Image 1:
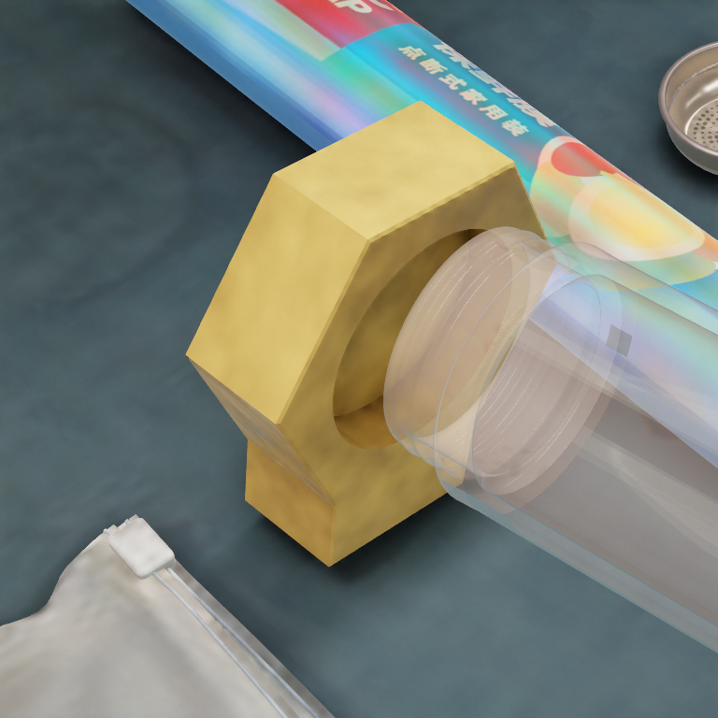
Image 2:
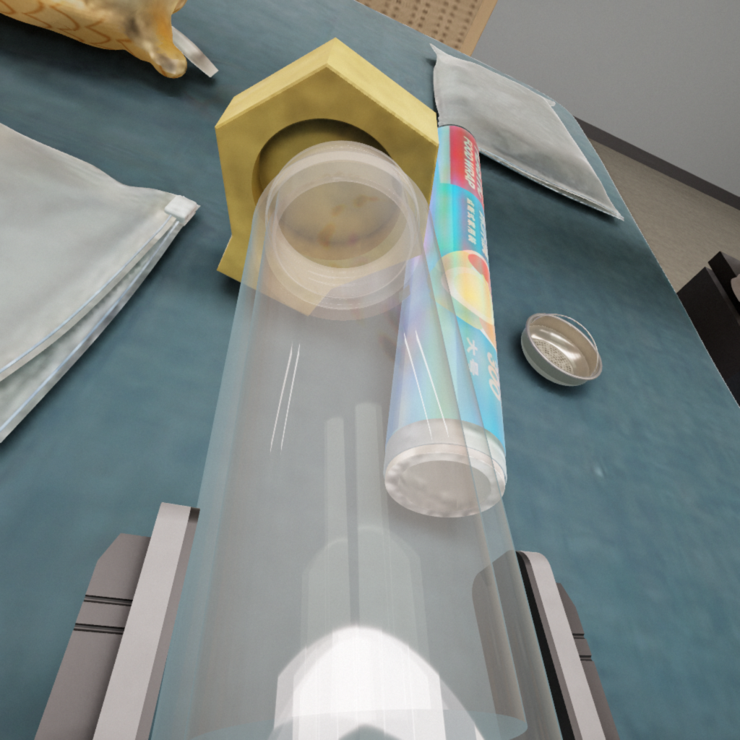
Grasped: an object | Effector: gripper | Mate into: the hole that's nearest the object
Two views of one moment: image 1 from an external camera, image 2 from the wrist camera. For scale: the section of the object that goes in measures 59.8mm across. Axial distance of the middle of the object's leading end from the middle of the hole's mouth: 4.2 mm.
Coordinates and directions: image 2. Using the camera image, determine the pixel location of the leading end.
[342, 212]
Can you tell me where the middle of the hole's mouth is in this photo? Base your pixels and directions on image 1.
[424, 340]
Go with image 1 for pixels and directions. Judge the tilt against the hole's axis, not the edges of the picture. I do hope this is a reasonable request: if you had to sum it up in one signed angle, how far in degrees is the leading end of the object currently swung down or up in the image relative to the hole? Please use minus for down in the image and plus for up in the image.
-6°
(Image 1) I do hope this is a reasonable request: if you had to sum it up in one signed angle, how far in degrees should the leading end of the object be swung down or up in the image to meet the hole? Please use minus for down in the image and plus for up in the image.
+6°
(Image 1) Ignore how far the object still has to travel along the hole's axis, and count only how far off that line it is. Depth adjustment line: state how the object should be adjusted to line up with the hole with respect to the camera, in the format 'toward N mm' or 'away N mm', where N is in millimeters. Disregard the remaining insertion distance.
toward 5.4 mm
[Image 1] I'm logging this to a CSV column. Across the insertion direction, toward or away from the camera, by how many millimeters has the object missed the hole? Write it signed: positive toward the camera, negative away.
-5.4
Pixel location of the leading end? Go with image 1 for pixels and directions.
[460, 336]
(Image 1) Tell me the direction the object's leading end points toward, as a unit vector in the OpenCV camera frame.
[-0.76, -0.44, 0.48]
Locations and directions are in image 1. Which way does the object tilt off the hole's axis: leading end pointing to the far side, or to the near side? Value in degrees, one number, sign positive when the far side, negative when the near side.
-1
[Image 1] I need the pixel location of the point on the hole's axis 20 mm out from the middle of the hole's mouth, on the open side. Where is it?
[485, 384]
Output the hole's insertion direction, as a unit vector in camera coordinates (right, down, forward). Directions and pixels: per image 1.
[-0.70, -0.51, 0.50]
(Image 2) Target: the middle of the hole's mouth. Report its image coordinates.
[327, 196]
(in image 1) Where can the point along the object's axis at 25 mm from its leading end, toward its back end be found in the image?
[543, 382]
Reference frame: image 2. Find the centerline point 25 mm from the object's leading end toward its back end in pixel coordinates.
[343, 247]
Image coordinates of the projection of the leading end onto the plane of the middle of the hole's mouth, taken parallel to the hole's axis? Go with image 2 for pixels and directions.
[343, 207]
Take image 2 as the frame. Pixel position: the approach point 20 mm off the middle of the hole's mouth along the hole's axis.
[321, 223]
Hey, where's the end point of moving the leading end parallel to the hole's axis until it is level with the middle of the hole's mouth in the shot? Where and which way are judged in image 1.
[447, 327]
